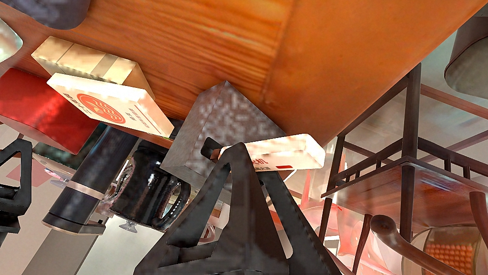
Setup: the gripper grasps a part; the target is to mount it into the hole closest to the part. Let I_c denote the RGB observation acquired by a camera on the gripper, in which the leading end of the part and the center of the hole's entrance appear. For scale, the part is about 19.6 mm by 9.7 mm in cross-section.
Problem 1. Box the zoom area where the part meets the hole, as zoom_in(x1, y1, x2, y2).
zoom_in(180, 70, 330, 220)
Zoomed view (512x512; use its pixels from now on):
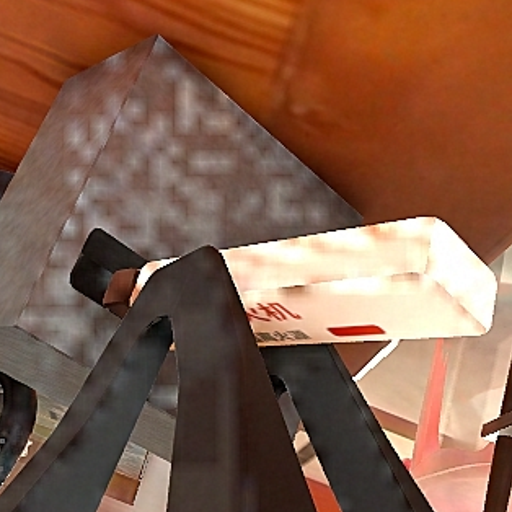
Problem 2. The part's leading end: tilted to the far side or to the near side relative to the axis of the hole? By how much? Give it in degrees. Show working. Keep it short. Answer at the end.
Leading end at (137, 310)
50 mm back along its center line: (337, 289)
If it were straight, that would be at (321, 293)
The difference has a component of 17.5 px to the far side
At about 4.31 px/mm, that's 17.5 / 4.31 = 4.1 mm
Its tail end leans asin(4.1 / 50) = 5° that way, so its leading end points to the near side
Answer: 5° to the near side
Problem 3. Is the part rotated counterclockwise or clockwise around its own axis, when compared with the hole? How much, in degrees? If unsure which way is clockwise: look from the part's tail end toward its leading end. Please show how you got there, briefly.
Across its leading end, its midline runs from (129, 331) to (144, 289)
Matched to the hole, that would run from (128, 331) to (145, 289)
So it's rolled about 1° counterclockwise
Answer: 1° counterclockwise
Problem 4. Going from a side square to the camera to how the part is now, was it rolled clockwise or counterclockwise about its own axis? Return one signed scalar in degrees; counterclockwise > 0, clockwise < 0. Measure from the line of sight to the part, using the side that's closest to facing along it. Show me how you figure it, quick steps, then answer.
Across its leading end, its midline runs from (129, 331) to (144, 289)
Square to the camera, that would run from (139, 334) to (134, 286)
So it's rolled about 32° clockwise
Answer: -32
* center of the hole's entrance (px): (125, 282)
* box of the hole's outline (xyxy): [65, 223, 178, 340]
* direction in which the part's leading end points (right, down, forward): [-0.70, 0.13, 0.70]
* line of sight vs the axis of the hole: 34°
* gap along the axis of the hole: 3.0 mm
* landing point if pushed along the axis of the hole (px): (128, 311)
